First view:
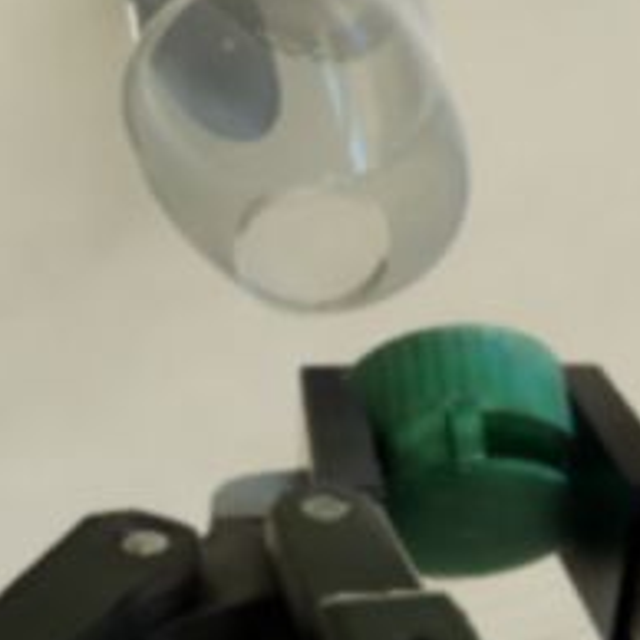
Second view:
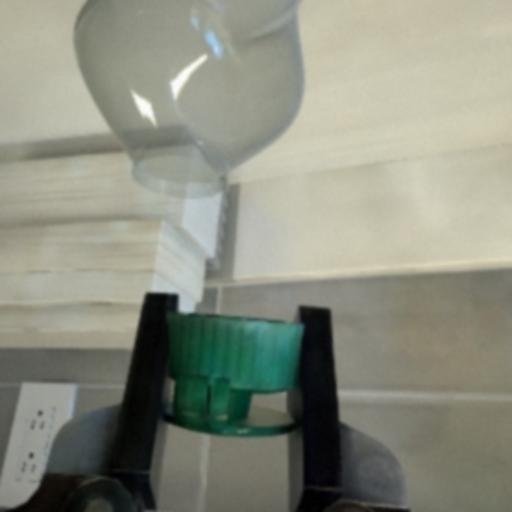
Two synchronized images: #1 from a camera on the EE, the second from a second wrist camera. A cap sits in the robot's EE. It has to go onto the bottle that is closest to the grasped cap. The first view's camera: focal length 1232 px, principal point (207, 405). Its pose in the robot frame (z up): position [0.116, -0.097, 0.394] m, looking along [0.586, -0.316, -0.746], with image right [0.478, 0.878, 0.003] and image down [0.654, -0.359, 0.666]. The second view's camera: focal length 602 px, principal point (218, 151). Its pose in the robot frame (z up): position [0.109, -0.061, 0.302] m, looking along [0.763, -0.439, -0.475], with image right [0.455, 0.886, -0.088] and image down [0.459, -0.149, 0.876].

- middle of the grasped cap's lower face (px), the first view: (448, 392)
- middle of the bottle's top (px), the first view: (310, 241)
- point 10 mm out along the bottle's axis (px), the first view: (315, 280)
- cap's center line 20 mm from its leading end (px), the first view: (467, 525)
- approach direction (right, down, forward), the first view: [0.00, -0.67, 0.75]
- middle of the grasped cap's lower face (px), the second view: (235, 317)
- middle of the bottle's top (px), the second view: (181, 163)
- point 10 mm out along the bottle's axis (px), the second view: (176, 200)
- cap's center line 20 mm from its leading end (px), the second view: (227, 417)
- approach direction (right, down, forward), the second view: [0.09, -0.88, 0.47]
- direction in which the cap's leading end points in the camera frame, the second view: [0.09, -0.96, 0.25]
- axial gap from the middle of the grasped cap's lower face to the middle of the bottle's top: 36 mm
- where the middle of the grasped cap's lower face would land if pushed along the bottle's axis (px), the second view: (246, 167)
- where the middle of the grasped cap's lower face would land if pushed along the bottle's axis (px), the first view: (413, 238)
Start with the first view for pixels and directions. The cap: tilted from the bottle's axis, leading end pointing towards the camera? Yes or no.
yes
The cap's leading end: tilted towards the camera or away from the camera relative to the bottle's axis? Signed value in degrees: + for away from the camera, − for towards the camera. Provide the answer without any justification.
-14
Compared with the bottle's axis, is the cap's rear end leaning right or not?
no
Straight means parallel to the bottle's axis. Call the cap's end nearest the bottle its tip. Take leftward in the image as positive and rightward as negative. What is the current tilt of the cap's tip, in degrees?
-3°
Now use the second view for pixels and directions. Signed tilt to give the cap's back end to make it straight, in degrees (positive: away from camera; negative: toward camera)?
-14°
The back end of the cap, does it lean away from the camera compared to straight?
Yes
